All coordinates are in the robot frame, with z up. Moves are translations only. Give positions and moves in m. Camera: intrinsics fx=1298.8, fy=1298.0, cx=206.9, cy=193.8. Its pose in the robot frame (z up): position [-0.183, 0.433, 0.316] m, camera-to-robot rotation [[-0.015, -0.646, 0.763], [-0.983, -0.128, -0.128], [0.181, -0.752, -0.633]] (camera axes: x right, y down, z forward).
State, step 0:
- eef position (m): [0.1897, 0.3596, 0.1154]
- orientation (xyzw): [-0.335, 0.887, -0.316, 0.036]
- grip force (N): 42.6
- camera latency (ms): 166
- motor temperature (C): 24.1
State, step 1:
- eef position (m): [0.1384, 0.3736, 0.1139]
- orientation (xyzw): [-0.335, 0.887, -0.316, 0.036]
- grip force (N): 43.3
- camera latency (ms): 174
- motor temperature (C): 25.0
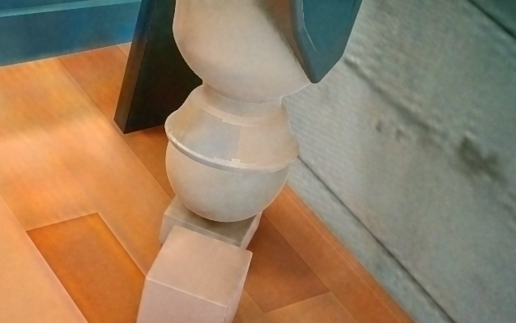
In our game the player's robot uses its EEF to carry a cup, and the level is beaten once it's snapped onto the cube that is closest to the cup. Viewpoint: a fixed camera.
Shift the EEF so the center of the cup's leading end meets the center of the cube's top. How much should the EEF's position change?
[-0.0019, 0.0006, -0.0497]
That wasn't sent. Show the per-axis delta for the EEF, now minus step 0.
[-0.0513, 0.0140, -0.0015]
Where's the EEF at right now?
[0.1384, 0.3736, 0.1139]
